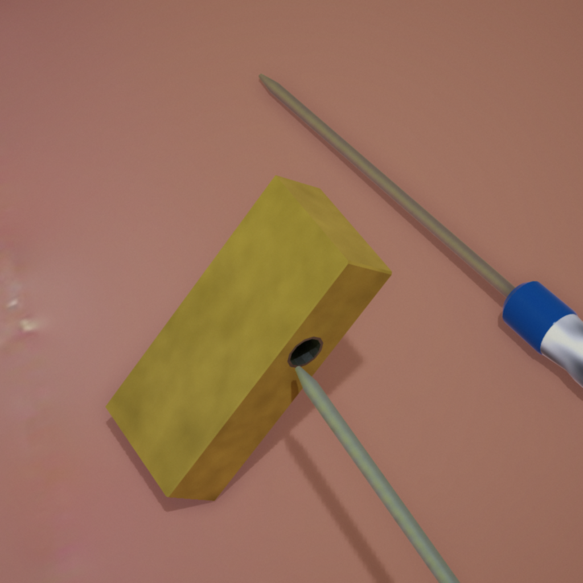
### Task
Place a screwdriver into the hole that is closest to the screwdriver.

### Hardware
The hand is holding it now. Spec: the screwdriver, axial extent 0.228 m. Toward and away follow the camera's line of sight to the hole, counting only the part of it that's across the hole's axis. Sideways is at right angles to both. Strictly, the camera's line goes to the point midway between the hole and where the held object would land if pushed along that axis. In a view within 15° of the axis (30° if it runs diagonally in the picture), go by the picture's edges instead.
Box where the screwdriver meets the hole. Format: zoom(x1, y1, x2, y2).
zoom(230, 320, 350, 440)
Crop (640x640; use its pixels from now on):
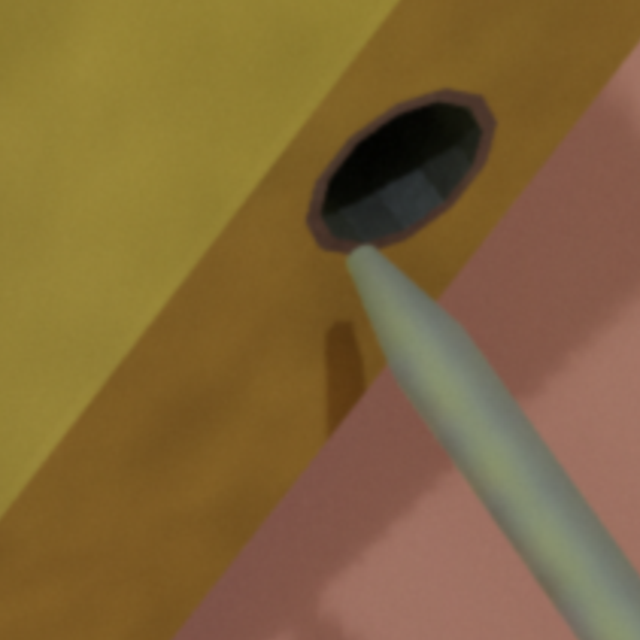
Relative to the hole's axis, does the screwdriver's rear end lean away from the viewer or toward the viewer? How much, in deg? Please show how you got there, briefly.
Leading end at (360, 256)
10 mm back along its center line: (460, 398)
If it were straight, that would be at (470, 397)
The difference has a component of 5.2 px toward the viewer
At about 10.77 px/mm, that's 5.2 / 10.77 = 0.5 mm
Its rear end leans asin(0.5 / 10) = 3° that way, so its leading end points away from the viewer
Answer: toward, 3°
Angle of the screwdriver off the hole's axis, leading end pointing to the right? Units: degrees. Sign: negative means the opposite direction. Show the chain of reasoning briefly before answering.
Leading end at (360, 256)
10 mm back along its center line: (460, 398)
If it were straight, that would be at (470, 397)
The difference has a component of 8.4 px to the left
At about 21.04 px/mm, that's 8.4 / 21.04 = 0.4 mm
Its rear end leans asin(0.4 / 10) = 2° that way, so its leading end points to the right
Answer: 2
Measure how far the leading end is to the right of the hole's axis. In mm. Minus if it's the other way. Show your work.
Leading end at (360, 256), hole at (401, 172)
Gap along the axis ≈ 3.6 mm
Pushed straight in, it lands at (322, 207)
Its miss has a component of 84.1 px to the left
Scale that way ≈ 20.64 px/mm
Offset = 84.1 / 20.64 = 4.1 mm
Answer: -4.1
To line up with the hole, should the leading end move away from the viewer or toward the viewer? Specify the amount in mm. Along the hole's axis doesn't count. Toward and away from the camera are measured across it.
away, 2.0 mm
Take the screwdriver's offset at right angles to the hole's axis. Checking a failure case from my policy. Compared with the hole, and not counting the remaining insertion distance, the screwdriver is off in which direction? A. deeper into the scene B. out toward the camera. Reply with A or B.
B
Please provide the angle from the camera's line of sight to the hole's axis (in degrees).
58°
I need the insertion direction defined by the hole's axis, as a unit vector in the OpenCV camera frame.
[-0.52, -0.65, 0.56]
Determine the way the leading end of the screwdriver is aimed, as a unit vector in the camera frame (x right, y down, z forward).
[-0.47, -0.65, 0.60]
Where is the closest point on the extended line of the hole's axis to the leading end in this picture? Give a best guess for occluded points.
(440, 221)
